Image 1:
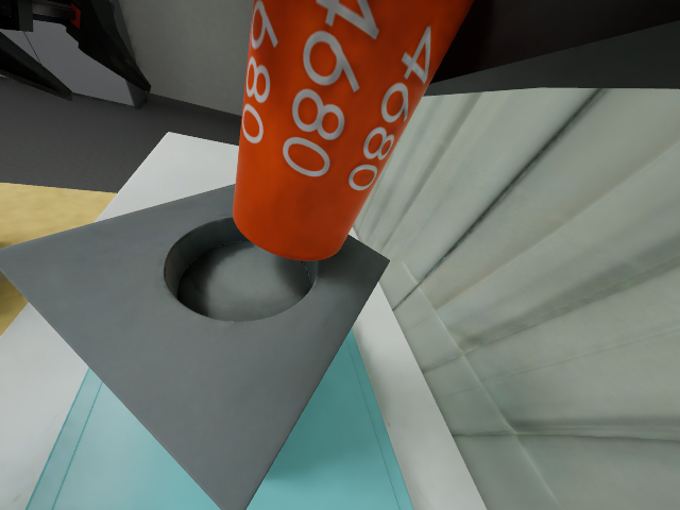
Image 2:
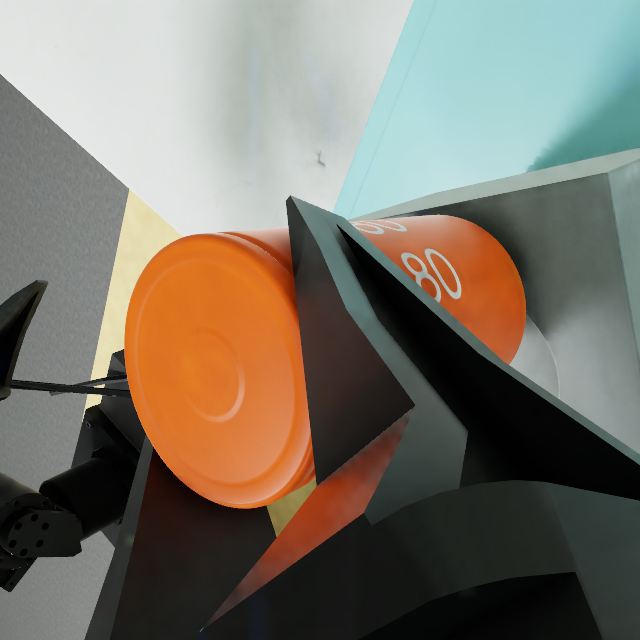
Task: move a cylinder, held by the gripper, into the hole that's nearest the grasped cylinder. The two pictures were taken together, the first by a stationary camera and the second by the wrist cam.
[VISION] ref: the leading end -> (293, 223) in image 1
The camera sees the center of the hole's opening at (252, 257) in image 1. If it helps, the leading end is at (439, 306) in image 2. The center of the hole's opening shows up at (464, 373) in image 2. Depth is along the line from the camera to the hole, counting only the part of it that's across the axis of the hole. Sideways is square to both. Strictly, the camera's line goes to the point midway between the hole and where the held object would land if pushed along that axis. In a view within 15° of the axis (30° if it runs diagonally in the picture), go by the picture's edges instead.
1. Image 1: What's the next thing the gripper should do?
Swing the cylinder's back end 6.8° left and 4.1° toward the camera, pivoting on its leading end. Move the cylinder 14 mm left and 15 mm toward the camera. Then slide it straight in.
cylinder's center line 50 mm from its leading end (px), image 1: (338, 82)
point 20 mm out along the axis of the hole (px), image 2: (426, 401)
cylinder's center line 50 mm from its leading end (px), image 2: (319, 341)
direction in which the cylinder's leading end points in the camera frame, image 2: [0.61, -0.16, 0.78]
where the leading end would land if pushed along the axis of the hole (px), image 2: (452, 298)
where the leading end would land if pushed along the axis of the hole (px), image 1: (290, 236)

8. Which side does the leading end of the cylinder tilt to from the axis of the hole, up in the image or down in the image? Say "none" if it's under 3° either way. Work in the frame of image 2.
down

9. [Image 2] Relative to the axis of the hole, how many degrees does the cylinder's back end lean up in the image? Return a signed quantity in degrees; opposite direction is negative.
5.6
